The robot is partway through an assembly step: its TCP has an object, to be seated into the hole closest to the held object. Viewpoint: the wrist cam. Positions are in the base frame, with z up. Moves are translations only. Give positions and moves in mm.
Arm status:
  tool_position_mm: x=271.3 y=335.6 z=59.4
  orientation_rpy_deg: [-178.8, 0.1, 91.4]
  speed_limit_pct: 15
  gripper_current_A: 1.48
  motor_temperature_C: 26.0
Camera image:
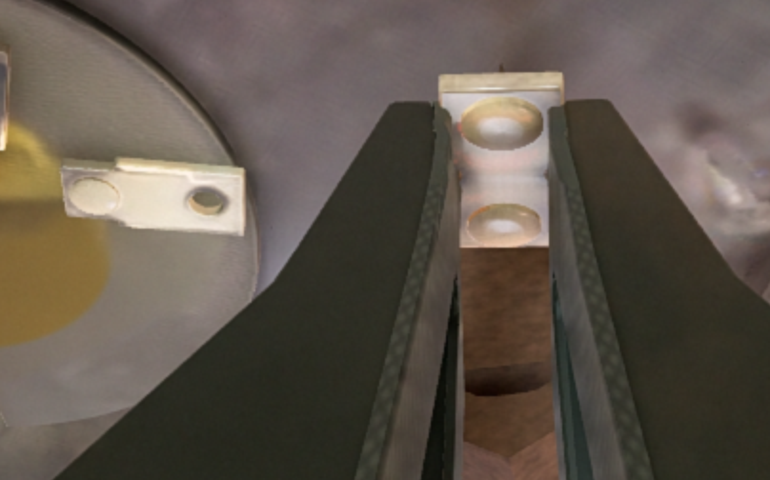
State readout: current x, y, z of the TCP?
x=271.3 y=335.6 z=59.4
